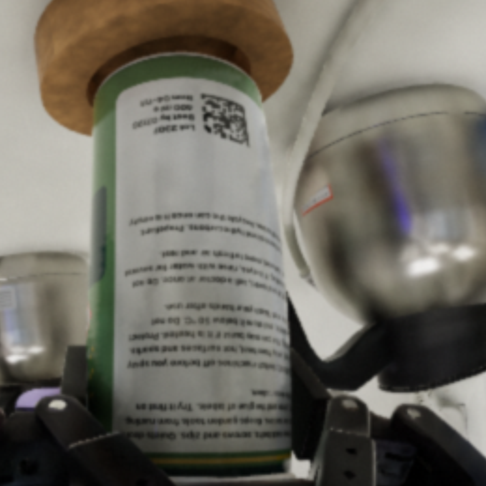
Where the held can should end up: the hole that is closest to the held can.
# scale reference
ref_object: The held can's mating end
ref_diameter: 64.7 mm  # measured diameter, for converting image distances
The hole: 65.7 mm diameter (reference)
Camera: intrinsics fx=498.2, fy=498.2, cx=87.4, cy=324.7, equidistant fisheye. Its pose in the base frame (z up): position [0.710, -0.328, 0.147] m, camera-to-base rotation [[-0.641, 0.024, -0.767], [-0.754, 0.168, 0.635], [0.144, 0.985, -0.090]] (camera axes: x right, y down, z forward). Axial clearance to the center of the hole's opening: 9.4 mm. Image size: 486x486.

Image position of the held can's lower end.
[177, 105]
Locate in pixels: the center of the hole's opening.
[169, 85]
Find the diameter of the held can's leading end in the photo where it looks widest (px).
165 px
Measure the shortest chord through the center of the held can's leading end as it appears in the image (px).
99 px
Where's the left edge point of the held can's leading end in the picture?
[97, 115]
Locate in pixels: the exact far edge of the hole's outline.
[178, 120]
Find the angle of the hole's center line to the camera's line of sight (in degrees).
59°
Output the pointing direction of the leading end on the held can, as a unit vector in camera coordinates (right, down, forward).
[0.03, -0.98, 0.21]
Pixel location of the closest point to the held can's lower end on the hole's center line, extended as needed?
[174, 105]
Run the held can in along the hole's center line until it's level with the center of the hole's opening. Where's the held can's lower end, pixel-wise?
[172, 85]
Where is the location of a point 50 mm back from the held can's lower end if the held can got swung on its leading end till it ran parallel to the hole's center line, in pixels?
[204, 226]
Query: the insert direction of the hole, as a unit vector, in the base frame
[0.00, 0.00, -1.00]
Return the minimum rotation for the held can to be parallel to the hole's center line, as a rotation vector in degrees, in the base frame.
[3, -12, 0]
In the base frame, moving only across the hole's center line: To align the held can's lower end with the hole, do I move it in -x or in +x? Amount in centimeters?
+x, 0.08 cm
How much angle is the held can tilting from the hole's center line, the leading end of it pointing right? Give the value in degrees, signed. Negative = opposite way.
8
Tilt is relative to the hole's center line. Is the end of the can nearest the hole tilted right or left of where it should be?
right
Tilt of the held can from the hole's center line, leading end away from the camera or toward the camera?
Away
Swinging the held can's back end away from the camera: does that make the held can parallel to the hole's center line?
Yes
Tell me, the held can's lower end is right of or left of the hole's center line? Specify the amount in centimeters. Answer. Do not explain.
Right, 0.11 cm
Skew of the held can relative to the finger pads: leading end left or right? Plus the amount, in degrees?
0°
